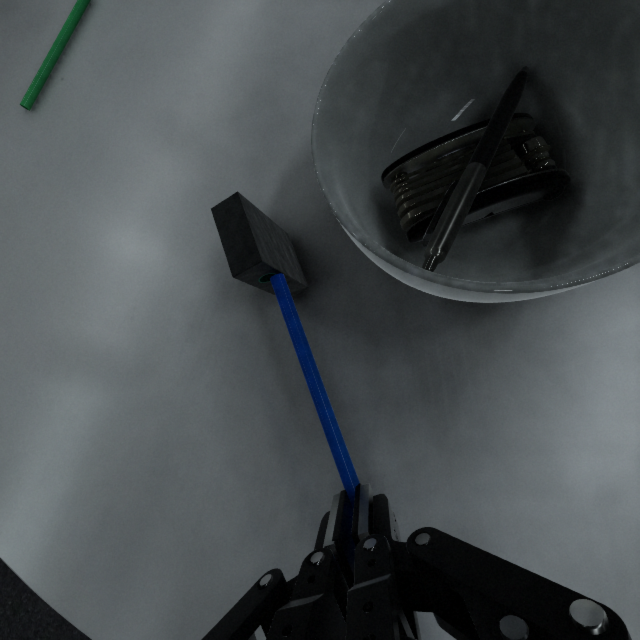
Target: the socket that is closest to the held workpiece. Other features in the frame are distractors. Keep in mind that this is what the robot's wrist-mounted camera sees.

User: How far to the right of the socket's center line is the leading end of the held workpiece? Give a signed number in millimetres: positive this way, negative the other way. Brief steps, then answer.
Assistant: Leading end at (276, 276), socket at (267, 278)
Gap along the axis ≈ 0.8 mm
Pushed straight in, it lands at (276, 275)
Its miss has a component of 9.1 px right
Scale that way ≈ 1.83 px/mm
Offset = 9.1 / 1.83 = 5.0 mm
Answer: 5.0
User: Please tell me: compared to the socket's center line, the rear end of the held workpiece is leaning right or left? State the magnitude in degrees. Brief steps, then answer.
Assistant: Leading end at (276, 276)
50 mm back along its center line: (308, 362)
If it were straight, that would be at (307, 361)
The difference has a component of 0.7 px right
At about 1.94 px/mm, that's 0.7 / 1.94 = 0.4 mm
Its rear end leans asin(0.4 / 50) = 0° that way
Answer: 0 degrees
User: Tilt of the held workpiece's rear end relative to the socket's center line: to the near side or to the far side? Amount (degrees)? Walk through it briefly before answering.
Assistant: If it were straight, the held workpiece would be seen about 66° from end-on
It's seen about 70° from end-on
Its rear end leans 70 - 66 = 4° to the far side, so its leading end points to the near side
Answer: 4 degrees to the far side
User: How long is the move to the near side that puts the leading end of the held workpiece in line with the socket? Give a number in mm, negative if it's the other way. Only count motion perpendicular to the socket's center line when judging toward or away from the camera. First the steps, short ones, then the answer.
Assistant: Leading end at (276, 276), socket at (267, 278)
Gap along the axis ≈ 0.8 mm
Pushed straight in, it lands at (276, 275)
Its miss has a component of 0.5 px to the far side
Scale that way ≈ 0.77 px/mm
Offset = 0.5 / 0.77 = 0.6 mm
Answer: 0.6
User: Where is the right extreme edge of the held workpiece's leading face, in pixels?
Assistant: (283, 274)
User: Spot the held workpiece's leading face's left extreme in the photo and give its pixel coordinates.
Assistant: (269, 279)
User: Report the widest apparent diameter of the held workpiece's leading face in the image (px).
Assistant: 15
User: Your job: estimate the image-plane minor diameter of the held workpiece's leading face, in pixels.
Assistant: 5
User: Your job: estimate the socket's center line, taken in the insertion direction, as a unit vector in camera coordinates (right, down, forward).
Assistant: [-0.35, -0.90, 0.26]
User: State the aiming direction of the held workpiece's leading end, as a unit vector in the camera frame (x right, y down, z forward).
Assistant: [-0.35, -0.92, 0.19]
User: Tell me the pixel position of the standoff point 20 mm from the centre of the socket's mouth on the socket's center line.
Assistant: (279, 310)
